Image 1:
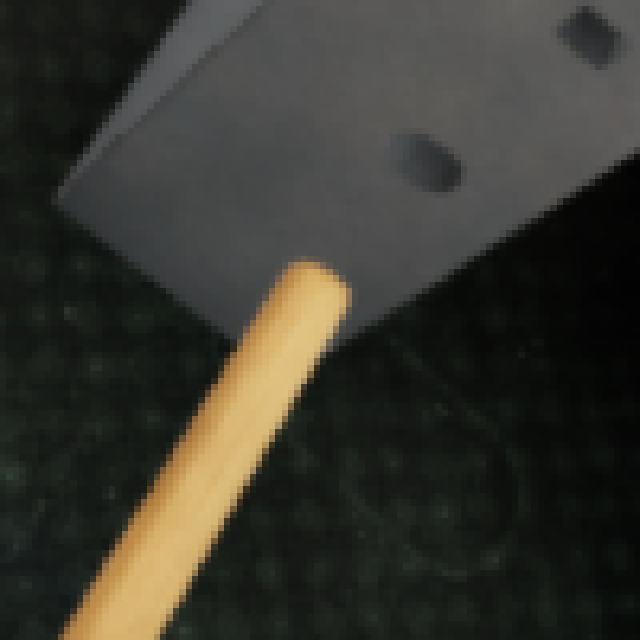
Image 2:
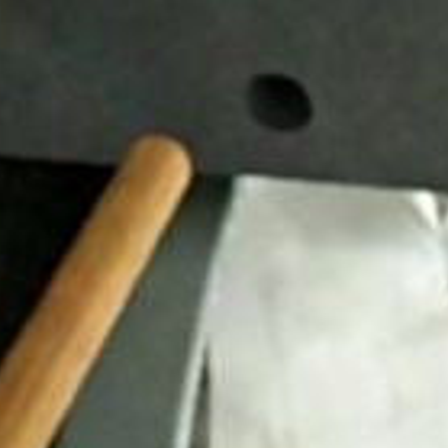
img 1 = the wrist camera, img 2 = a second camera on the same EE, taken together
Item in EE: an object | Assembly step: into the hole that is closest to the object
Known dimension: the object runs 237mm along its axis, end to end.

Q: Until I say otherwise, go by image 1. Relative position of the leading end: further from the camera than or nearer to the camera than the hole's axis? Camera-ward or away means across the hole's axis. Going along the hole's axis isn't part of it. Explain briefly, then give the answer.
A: Image 1: leading end at [321, 279], hole at [424, 162]
Image 2: leading end at [164, 155], hole at [277, 102]
Let g be the gap along the axis, d the offset away from image 1's camera, and s the offset to the right in image 1
s ≈ -2.1 mm
In image 1 it looks 11.5 mm out along the axis: 0.82 g + 0.57 d = 11.5
In image 2 it looks -6.5 mm across the axis (right is positive): -0.71 d + 0.7 s = -6.5
Solving: g = 9.1 mm, d = 7.1 mm
Final answer: Further
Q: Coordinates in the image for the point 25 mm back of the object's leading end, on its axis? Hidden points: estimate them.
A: [167, 539]
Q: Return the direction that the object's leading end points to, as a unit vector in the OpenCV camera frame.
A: [0.43, -0.74, 0.52]
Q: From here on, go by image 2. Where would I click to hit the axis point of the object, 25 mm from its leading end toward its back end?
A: [51, 353]
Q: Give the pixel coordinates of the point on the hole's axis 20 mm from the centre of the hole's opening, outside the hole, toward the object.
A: [200, 247]
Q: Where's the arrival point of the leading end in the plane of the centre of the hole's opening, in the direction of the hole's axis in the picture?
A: [200, 93]
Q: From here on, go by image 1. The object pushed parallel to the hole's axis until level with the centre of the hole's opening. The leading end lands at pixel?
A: [373, 193]
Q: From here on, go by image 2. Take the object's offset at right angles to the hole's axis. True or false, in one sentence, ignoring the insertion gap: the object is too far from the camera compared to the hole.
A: True, it is too far from the camera.
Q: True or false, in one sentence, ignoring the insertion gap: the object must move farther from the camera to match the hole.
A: False, it must not move farther from the camera.
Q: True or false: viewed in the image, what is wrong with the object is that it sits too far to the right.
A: False
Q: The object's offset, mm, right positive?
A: -6.4 mm
